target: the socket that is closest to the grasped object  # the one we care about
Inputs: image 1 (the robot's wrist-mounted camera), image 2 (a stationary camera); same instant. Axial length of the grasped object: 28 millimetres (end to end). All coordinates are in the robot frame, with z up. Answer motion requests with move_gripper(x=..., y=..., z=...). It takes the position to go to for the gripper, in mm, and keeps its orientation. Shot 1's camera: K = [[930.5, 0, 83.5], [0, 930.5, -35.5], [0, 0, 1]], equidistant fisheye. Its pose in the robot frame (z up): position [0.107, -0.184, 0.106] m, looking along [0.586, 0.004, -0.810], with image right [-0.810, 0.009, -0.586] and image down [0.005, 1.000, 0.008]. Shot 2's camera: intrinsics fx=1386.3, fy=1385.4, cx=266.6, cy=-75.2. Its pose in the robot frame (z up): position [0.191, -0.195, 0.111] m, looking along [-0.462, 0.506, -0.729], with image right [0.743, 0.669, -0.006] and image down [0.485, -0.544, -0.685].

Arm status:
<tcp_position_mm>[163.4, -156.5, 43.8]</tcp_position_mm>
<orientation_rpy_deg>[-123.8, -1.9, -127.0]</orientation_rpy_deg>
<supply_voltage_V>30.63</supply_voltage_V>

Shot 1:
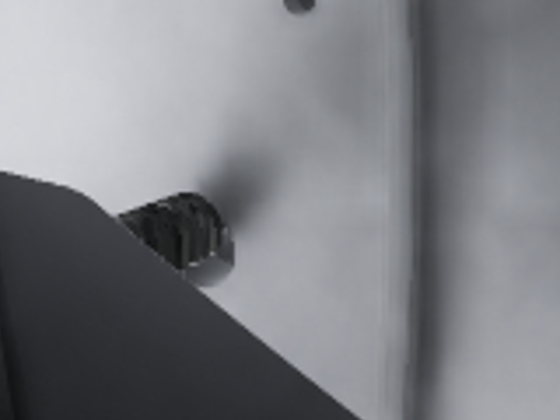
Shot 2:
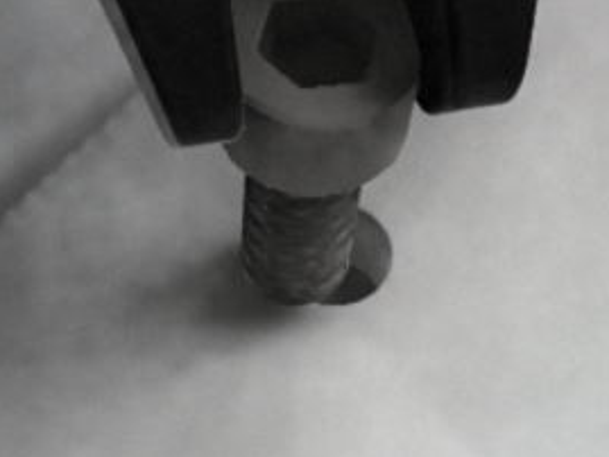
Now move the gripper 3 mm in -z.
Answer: move_gripper(x=163.4, y=-156.5, z=40.8)
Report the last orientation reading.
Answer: [-123.8, -1.9, -127.0]
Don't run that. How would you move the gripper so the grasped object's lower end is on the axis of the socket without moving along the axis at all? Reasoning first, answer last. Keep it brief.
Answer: Now at [163.4, -156.5, 43.8]
Move by [0.7, 3.9, 0.0]
x: 163.4 + 0.7 = 164.1
y: -156.5 + 3.9 = -152.6
z: 43.8 + 0.0 = 43.8
So: move_gripper(x=164.1, y=-152.6, z=43.8)
